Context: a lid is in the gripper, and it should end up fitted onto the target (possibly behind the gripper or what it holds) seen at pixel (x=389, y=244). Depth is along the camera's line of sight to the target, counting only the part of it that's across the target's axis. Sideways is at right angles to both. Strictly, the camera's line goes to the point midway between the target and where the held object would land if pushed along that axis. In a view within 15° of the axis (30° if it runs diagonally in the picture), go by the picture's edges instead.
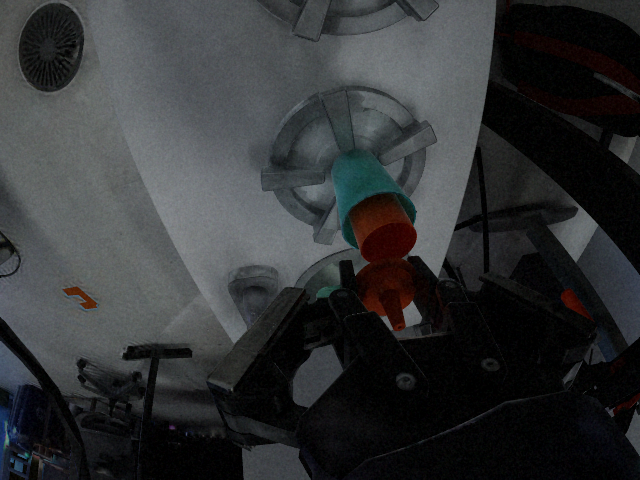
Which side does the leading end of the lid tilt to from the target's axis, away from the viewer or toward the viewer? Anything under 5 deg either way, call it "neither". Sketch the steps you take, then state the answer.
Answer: If it were straight, the lid would be seen about 56° from end-on
It's seen about 46° from end-on
Its back end leans 56 - 46 = 10° toward the viewer, so its leading end points away from the viewer
Answer: Away
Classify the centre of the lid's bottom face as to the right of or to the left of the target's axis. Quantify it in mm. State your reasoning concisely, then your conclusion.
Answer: Leading end at (384, 283), target at (389, 244)
Gap along the axis ≈ 24.5 mm
Pushed straight on, it lands at (372, 250)
Its miss has a component of 17.6 px to the left
Scale that way ≈ 1.71 px/mm
Offset = 17.6 / 1.71 = 10.3 mm
Answer: Left, 10.3 mm
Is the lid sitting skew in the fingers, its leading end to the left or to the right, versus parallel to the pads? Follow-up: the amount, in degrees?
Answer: Left, 4 deg
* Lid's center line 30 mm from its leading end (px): (399, 327)
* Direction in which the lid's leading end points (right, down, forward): [-0.08, -0.57, 0.82]
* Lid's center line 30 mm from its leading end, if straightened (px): (400, 332)
